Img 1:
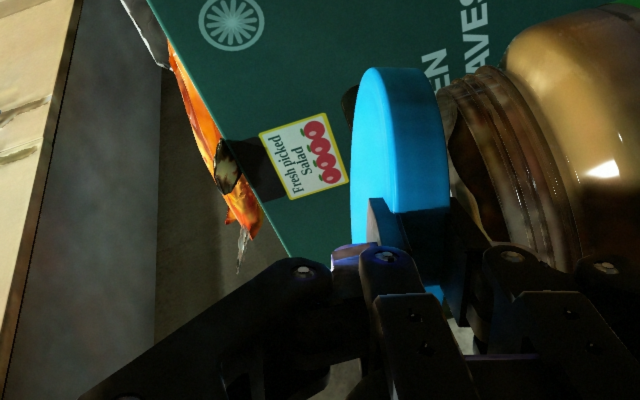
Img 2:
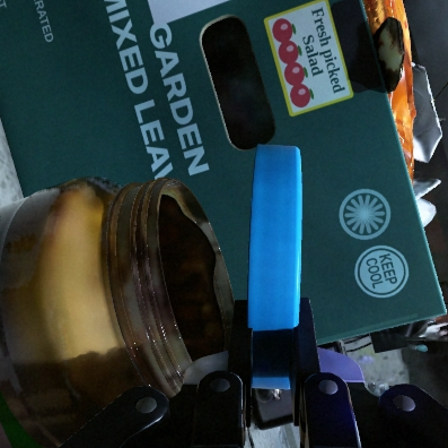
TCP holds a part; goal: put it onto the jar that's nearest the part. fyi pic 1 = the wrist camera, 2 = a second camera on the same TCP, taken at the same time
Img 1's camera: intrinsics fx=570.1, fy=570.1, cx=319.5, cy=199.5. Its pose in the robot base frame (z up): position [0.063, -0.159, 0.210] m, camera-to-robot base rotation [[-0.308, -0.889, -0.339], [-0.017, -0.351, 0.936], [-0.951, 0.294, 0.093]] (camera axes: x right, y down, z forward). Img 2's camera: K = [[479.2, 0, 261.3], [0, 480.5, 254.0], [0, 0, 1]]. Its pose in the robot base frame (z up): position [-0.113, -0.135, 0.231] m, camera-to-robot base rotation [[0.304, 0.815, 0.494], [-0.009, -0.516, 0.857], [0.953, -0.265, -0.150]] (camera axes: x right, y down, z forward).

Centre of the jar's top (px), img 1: [473, 209]
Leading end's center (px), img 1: [411, 204]
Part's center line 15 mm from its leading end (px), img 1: [369, 205]
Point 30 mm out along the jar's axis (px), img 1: [387, 235]
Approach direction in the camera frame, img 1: [0.95, -0.29, -0.09]
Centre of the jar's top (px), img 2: [204, 283]
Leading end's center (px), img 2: [254, 265]
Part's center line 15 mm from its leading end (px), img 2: [292, 266]
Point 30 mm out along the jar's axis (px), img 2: [279, 263]
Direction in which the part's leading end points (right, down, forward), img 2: [-1.00, -0.03, 0.03]
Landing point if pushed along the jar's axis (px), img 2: [210, 277]
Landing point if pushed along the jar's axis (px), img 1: [463, 189]
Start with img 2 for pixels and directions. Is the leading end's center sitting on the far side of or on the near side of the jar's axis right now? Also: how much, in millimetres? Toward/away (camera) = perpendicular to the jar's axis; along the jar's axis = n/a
Far side, 11 mm
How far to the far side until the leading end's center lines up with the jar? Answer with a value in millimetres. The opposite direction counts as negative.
-11
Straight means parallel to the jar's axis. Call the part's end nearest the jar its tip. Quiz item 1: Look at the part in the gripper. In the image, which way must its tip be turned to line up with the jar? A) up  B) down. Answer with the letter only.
B
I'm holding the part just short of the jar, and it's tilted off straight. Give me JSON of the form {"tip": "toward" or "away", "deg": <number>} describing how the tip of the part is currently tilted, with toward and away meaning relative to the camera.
{"tip": "toward", "deg": 7}
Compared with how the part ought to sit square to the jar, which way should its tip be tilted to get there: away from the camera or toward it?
Away from the camera
